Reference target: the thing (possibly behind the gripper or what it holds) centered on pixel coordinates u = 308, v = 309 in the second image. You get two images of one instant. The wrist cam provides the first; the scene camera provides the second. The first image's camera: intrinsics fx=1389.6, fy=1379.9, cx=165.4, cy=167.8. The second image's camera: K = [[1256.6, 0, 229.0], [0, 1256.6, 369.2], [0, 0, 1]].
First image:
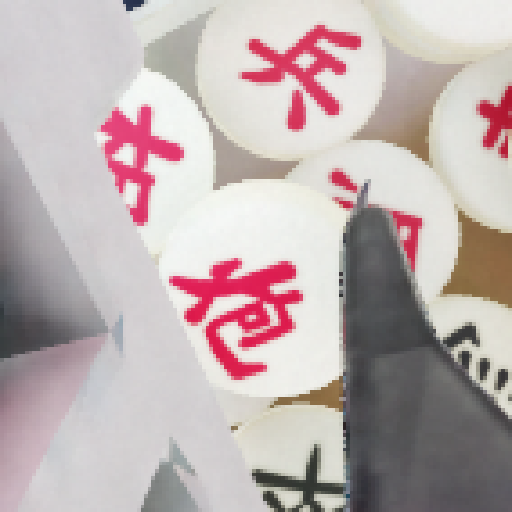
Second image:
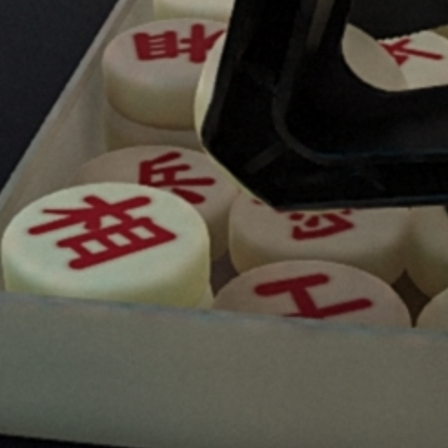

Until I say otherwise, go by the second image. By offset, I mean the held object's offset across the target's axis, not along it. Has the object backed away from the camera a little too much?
Yes
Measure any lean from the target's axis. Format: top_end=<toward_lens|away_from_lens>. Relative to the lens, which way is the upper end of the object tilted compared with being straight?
top_end=toward_lens
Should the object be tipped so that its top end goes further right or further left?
left
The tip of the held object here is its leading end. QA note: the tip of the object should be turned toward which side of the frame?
Right
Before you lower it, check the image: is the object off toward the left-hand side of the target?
Yes
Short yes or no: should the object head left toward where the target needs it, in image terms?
No
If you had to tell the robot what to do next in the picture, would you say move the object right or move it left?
I'd say move it right.
